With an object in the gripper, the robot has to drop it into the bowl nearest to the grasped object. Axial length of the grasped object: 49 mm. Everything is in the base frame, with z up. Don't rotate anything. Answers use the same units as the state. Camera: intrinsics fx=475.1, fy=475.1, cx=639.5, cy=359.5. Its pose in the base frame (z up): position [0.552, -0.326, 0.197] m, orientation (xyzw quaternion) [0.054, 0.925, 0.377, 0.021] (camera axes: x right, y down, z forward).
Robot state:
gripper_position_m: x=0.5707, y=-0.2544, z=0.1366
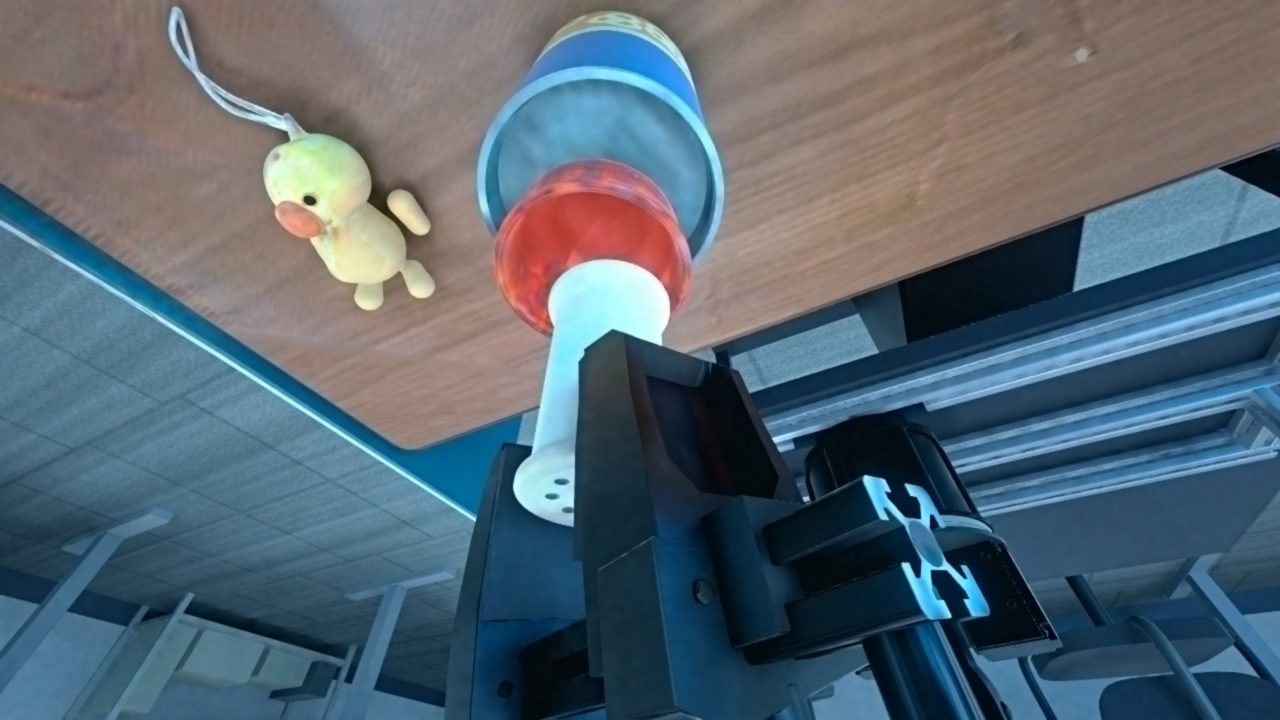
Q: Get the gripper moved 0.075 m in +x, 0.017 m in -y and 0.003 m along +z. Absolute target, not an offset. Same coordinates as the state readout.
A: x=0.6457, y=-0.2714, z=0.1396

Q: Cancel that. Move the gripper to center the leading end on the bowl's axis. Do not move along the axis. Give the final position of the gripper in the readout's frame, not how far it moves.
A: x=0.5736, y=-0.2614, z=0.1366
